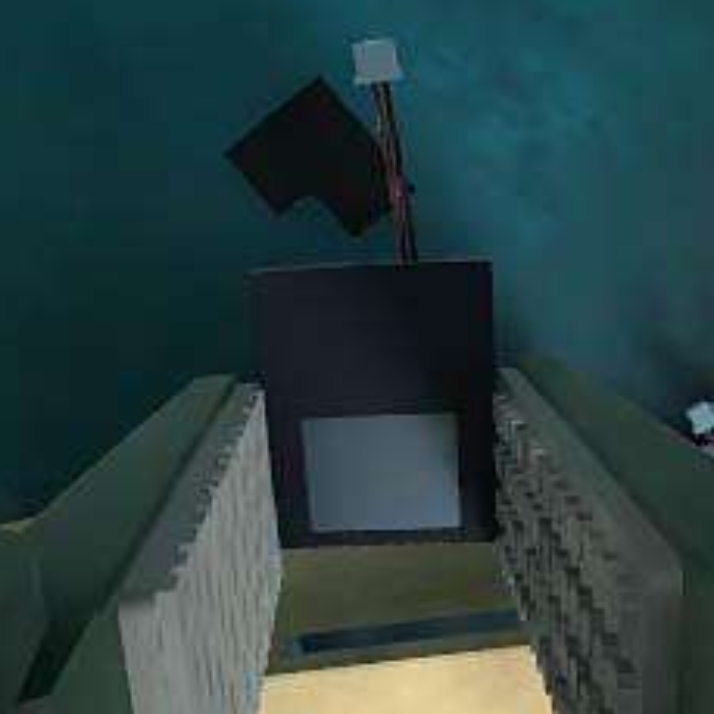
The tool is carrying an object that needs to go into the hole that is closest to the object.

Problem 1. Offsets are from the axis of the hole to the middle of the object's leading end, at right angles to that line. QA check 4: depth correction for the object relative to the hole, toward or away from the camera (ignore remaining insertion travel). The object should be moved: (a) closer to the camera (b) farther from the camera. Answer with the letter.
b
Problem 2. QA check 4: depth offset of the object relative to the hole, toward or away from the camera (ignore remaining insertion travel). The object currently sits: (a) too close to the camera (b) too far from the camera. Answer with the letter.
a
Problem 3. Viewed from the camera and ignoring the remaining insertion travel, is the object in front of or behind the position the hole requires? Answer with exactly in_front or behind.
in_front
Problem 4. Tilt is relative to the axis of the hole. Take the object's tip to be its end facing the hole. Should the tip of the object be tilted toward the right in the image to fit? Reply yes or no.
yes
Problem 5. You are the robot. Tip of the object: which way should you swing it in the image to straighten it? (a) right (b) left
a
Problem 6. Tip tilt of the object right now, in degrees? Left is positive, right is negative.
+6°
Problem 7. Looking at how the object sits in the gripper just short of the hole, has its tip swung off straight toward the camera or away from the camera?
Its tip has swung 4° away from the camera.
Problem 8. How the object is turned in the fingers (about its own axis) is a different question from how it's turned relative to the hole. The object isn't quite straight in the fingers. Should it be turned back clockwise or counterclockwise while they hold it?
It should be turned back counterclockwise, 5 degrees.
